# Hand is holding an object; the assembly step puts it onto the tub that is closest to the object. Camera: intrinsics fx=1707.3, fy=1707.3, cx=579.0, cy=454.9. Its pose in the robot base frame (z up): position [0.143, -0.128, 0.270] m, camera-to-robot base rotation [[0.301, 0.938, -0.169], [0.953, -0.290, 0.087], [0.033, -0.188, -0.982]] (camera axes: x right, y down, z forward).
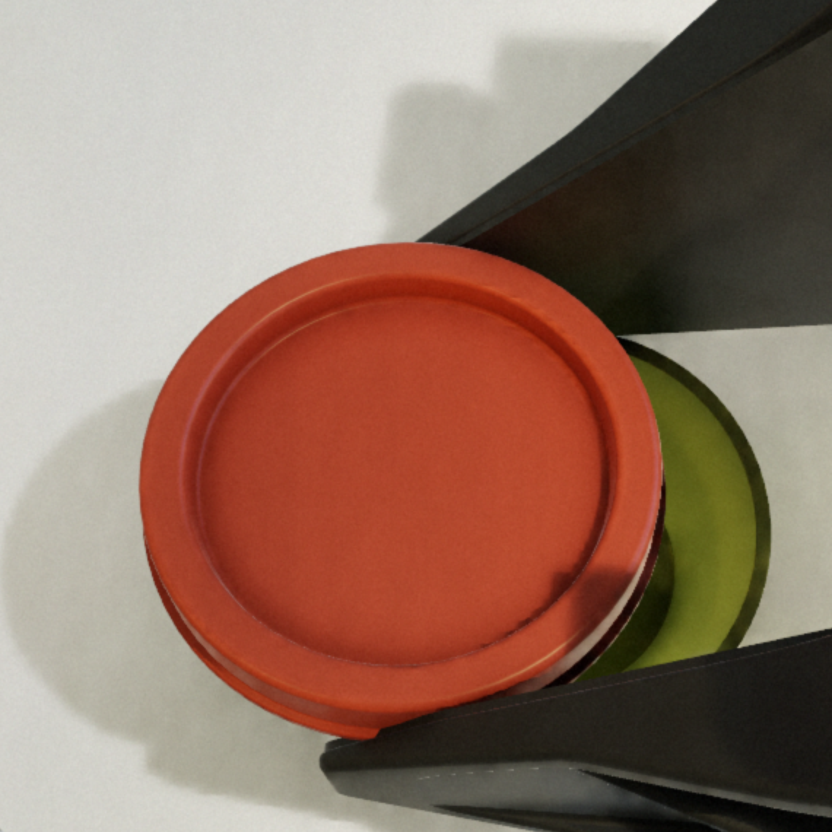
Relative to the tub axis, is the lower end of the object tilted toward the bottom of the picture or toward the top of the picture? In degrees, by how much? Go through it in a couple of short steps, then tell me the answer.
Lower end at (406, 493)
10 mm back along its center line: (401, 455)
If it were straight, that would be at (400, 477)
The difference has a component of 23.2 px toward the top of the picture
At about 9.13 px/mm, that's 23.2 / 9.13 = 2.5 mm
Its upper end leans asin(2.5 / 10) = 14° that way, so its lower end points toward the bottom of the picture
So: Down, 14°
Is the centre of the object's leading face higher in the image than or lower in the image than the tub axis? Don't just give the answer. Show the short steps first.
Lower end at (406, 493), tub at (562, 530)
Gap along the axis ≈ 23.9 mm
Pushed straight on, it lands at (419, 524)
Its miss has a component of 5.2 px toward the top of the picture
Scale that way ≈ 7.79 px/mm
Offset = 5.2 / 7.79 = 0.7 mm
So: Higher
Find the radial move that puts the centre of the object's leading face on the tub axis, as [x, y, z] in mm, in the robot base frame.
[6.1, 17.1, 0.0]
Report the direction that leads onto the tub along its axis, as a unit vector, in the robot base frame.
[0.00, 0.00, -1.00]
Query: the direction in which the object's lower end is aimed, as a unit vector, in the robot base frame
[0.24, -0.08, -0.97]
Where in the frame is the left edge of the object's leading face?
(145, 491)
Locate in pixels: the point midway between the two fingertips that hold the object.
(347, 534)
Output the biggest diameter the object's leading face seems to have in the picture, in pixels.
521 px
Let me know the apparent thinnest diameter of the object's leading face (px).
467 px
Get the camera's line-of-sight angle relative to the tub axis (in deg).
8°
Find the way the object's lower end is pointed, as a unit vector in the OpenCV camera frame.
[-0.03, 0.43, 0.90]
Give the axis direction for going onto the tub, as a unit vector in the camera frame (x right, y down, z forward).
[-0.03, 0.19, 0.98]
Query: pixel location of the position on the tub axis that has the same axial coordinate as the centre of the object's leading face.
(567, 499)
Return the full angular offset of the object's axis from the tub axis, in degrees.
15°
